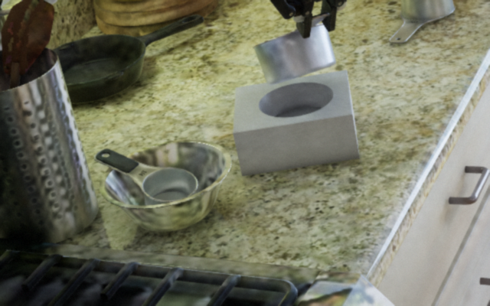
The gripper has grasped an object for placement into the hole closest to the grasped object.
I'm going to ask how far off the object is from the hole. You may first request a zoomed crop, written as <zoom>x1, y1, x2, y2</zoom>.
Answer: <zoom>200, 0, 380, 180</zoom>
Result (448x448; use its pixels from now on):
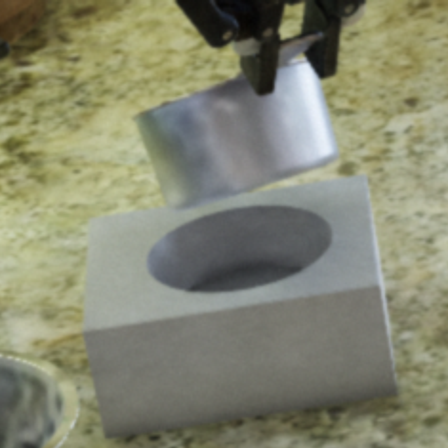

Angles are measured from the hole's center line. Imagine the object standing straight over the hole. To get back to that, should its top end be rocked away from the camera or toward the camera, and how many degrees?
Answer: Toward the camera, 26 degrees.

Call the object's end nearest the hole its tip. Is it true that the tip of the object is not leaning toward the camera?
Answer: No

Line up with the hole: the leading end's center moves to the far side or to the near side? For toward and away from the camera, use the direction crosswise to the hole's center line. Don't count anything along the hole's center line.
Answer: near side

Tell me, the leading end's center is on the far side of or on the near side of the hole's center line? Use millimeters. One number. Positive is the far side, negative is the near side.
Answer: 13

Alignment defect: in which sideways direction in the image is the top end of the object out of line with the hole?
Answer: Left

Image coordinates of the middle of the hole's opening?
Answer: [239, 247]

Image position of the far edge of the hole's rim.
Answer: [232, 208]

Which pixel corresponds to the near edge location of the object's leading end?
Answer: [249, 186]

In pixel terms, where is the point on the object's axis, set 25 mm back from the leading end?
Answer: [238, 133]

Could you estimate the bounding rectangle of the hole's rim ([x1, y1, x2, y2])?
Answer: [146, 205, 332, 292]

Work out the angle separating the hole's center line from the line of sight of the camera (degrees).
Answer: 64

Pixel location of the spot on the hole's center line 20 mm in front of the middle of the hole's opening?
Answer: [231, 207]

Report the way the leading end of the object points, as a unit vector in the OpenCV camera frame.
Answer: [0.31, 0.95, 0.02]

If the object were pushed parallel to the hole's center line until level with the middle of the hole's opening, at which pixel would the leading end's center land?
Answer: [263, 230]

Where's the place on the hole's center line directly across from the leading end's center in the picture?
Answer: [231, 204]
